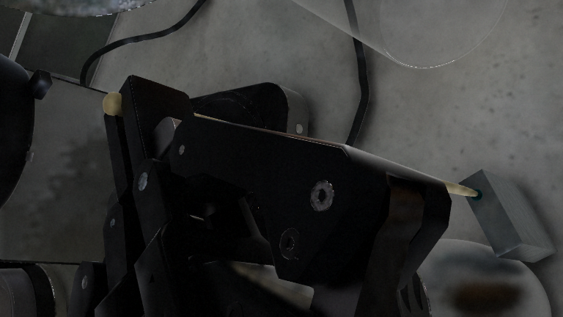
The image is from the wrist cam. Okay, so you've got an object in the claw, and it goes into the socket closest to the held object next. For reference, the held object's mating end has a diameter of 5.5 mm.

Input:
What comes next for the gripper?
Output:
Swing the object's rear end 2° toward the top of the picture and 5° toward the viewer, pivoting on its leading end. Shift the object 0.5 mm toward the bottom of the picture. Then guide it straight in.
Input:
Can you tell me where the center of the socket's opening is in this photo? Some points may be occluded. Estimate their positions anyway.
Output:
(476, 195)
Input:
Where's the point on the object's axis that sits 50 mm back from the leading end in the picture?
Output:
(427, 181)
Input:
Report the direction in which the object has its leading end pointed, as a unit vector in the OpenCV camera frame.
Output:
[0.73, 0.16, 0.67]
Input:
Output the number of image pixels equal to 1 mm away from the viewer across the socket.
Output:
1.7
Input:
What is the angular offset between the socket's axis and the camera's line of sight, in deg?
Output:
24°
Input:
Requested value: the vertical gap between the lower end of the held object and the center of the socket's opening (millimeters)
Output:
0.7 mm
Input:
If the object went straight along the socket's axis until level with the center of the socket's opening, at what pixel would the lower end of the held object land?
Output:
(477, 194)
